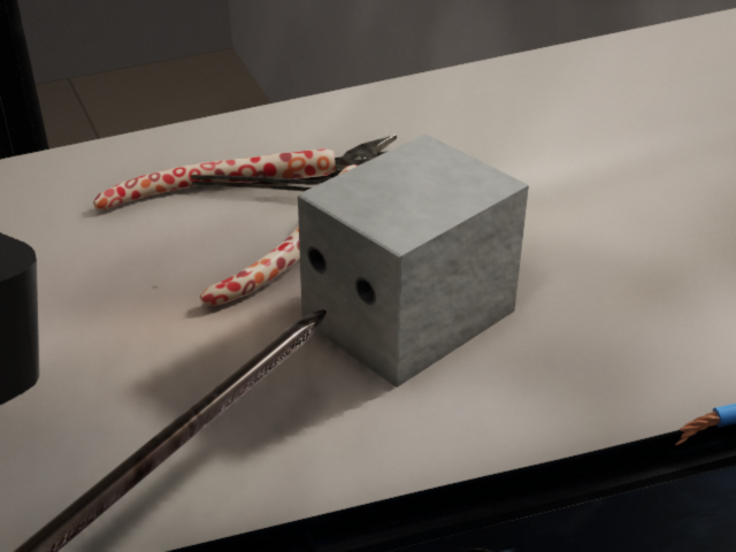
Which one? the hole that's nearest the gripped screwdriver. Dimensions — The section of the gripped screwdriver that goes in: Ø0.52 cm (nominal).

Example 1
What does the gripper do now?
Tilt the gripped screwdriver's back end 8° toward the top of the picture and 12° to the far side, pivoting on its leading end. Shift the gripped screwdriver 1 mm toward the bottom of the picture and 1 mm to the near side. Then push it straight in.
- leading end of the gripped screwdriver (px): (324, 311)
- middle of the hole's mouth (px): (365, 291)
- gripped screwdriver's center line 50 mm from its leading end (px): (188, 425)
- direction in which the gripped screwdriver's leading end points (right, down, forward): [0.54, -0.45, 0.71]
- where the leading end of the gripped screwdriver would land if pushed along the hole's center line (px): (362, 290)
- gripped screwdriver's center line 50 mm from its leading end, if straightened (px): (151, 409)
